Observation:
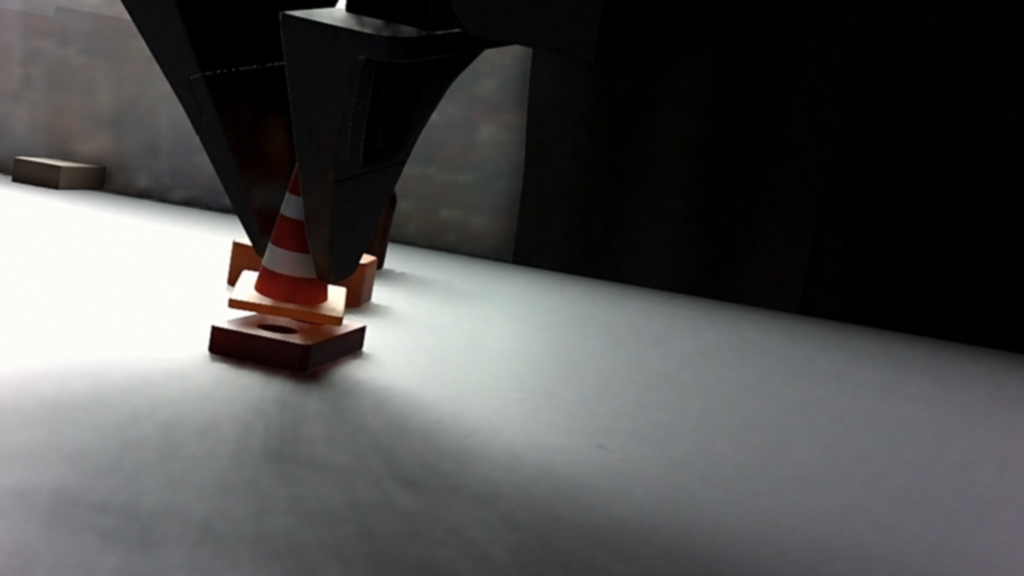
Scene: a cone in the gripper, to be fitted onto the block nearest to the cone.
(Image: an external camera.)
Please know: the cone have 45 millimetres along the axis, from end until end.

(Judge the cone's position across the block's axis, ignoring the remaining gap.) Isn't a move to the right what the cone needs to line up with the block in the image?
Yes

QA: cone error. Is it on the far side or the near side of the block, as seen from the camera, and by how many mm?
Far side, 5.2 mm

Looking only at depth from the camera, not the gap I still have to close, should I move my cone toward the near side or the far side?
Toward the near side.

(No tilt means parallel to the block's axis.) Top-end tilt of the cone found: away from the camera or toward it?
The top end is tilted 8° toward the camera.

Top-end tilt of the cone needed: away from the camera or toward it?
The top end needs tilting 8° away from the camera.

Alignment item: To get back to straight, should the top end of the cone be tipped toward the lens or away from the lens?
The top end should be tipped 8° away from the lens.
